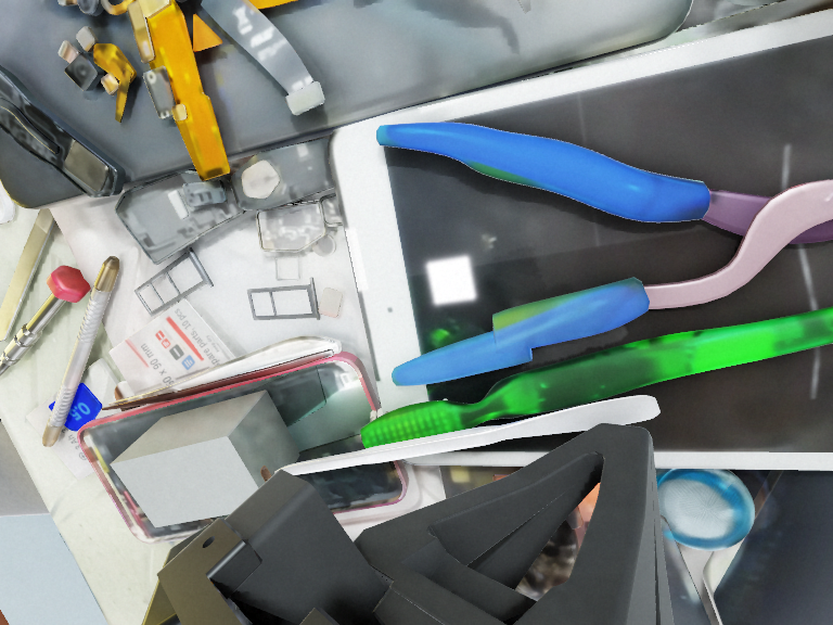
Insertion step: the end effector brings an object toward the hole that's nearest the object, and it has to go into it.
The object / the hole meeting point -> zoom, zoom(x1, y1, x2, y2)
zoom(240, 410, 350, 520)
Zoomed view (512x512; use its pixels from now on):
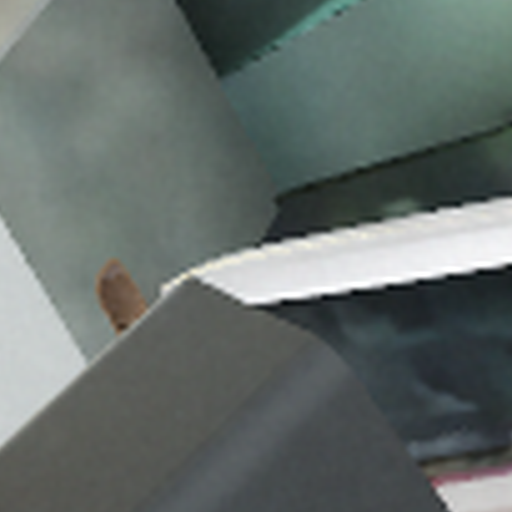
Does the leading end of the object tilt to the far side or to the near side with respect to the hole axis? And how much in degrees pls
Far side, 10.8°
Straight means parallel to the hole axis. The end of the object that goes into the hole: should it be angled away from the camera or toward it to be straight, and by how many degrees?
Toward the camera, 10.8°
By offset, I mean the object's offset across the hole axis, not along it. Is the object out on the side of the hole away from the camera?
Yes
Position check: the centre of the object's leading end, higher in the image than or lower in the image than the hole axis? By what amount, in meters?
Higher, 0.0003 m
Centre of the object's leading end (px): (162, 293)
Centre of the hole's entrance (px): (123, 304)
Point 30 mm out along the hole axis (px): (411, 245)
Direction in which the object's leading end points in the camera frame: [-0.84, 0.28, 0.46]
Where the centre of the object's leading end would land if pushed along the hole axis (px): (142, 297)
